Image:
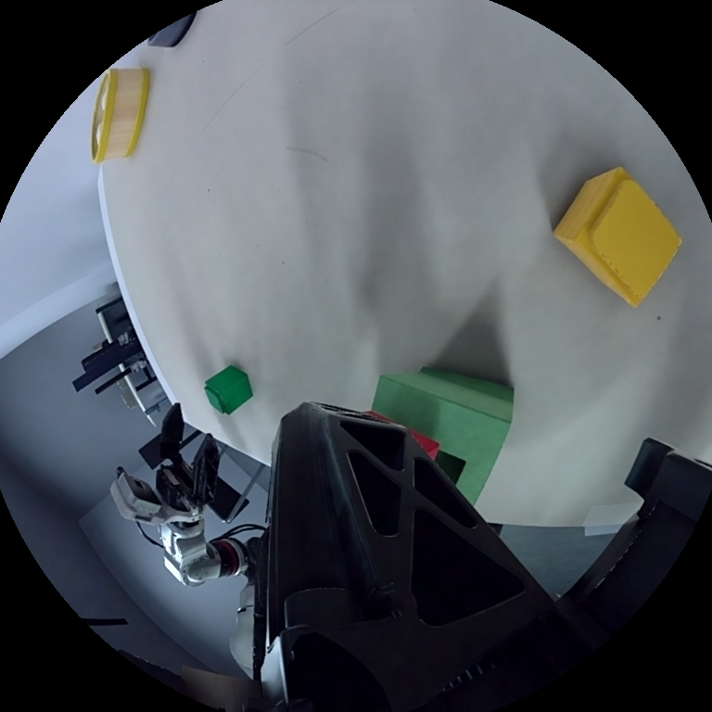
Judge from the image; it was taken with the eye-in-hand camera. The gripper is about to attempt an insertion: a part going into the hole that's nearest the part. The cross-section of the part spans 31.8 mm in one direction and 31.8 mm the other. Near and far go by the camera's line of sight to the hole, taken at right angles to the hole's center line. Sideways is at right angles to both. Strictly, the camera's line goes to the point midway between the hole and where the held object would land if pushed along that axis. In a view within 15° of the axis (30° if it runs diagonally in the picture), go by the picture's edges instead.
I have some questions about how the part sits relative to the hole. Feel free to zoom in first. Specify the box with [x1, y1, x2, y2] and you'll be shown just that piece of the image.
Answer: [250, 310, 520, 580]
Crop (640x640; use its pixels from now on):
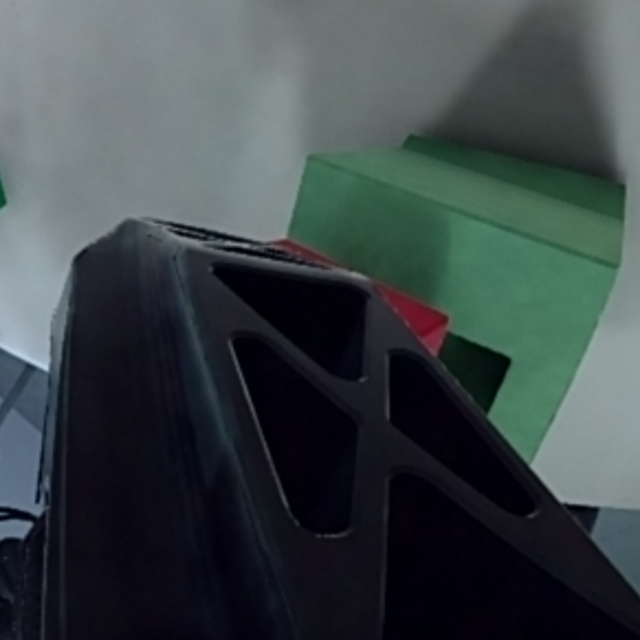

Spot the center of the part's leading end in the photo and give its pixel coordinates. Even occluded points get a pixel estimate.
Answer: (332, 361)

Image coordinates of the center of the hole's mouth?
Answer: (383, 403)

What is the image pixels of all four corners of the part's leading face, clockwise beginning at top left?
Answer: (283, 236), (451, 316), (380, 482), (237, 391)

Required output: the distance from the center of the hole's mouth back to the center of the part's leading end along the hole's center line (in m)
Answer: 0.007 m

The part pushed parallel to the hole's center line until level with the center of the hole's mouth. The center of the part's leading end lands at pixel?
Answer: (350, 348)

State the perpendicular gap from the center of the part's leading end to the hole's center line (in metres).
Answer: 0.011 m
